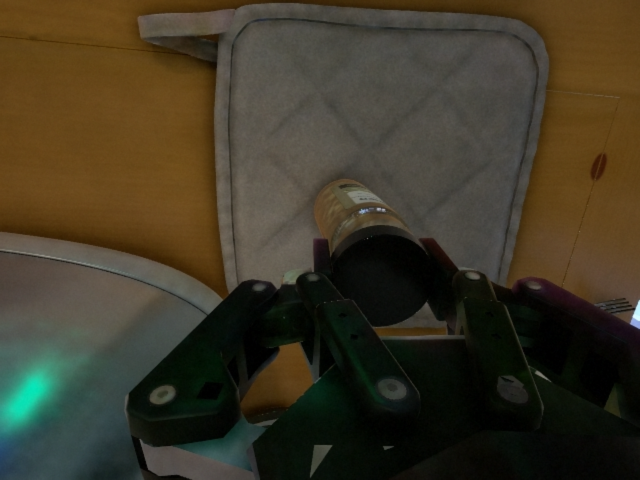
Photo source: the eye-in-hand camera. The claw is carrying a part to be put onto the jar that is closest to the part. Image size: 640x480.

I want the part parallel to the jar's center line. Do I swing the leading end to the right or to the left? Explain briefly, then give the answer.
Leading end at (377, 271)
10 mm back along its center line: (381, 283)
If it were straight, that would be at (384, 281)
The difference has a component of 2.6 px to the left
At about 2.4 px/mm, that's 2.6 / 2.4 = 1.1 mm
Its tail end leans asin(1.1 / 10) = 6° that way, so its leading end points to the right
So: left
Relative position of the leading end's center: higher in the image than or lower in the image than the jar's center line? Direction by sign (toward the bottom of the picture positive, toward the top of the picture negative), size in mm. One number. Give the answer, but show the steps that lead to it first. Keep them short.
Leading end at (377, 271), jar at (379, 257)
Gap along the axis ≈ 5.5 mm
Pushed straight on, it lands at (374, 266)
Its miss has a component of 8.4 px toward the bottom of the picture
Scale that way ≈ 2.08 px/mm
Offset = 8.4 / 2.08 = 4.0 mm
So: 4.0
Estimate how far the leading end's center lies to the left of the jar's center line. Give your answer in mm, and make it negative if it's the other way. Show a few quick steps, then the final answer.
Leading end at (377, 271), jar at (379, 257)
Gap along the axis ≈ 5.5 mm
Pushed straight on, it lands at (374, 266)
Its miss has a component of 4.4 px to the left
Scale that way ≈ 2.2 px/mm
Offset = 4.4 / 2.2 = 2.0 mm
So: 2.0
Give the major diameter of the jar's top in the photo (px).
81 px
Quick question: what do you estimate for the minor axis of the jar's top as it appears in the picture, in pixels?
71 px
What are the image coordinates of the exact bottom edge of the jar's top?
(376, 294)
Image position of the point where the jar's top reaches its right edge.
(418, 255)
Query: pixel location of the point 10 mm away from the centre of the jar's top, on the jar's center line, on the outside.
(385, 266)
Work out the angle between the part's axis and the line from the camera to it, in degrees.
30°
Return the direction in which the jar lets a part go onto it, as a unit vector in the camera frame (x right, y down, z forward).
[-0.13, -0.34, 0.93]
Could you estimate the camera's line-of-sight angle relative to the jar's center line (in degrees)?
28°
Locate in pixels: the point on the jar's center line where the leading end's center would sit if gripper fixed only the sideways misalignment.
(382, 262)
